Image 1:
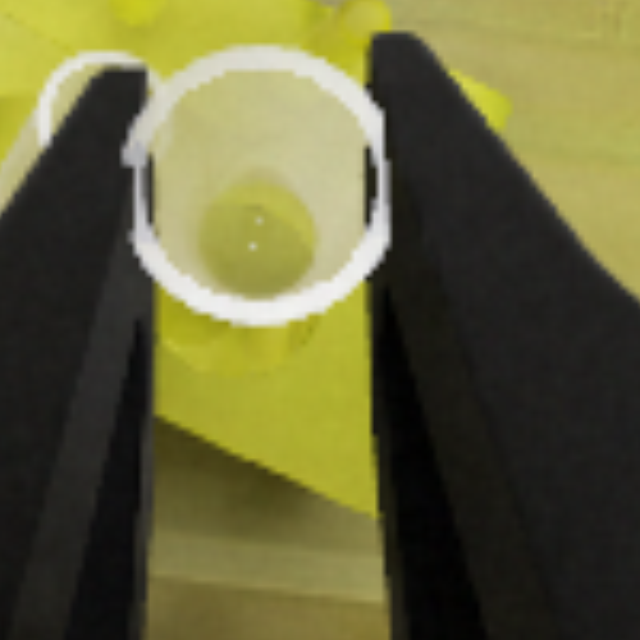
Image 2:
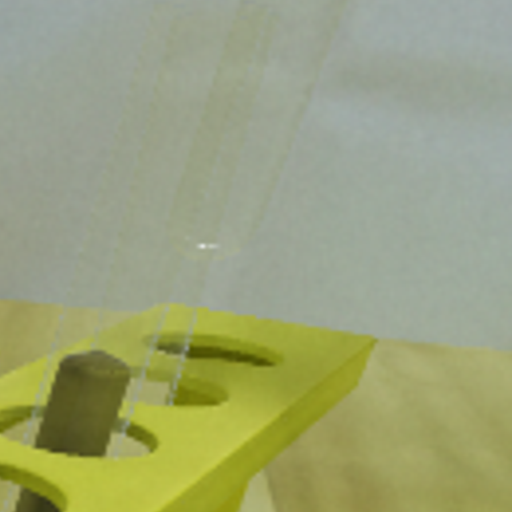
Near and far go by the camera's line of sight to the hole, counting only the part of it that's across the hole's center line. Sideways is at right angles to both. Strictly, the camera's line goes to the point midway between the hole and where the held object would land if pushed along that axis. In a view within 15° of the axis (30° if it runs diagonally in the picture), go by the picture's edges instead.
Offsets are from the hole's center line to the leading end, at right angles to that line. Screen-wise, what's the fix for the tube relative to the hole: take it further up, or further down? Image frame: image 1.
Take it further down on the screen.
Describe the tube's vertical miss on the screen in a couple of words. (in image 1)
Too far up
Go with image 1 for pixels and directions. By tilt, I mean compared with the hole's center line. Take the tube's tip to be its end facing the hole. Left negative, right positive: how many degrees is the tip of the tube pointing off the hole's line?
6.5°
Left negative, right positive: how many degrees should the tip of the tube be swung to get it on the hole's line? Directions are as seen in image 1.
-6.5°
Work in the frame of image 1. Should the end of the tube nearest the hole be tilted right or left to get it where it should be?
left
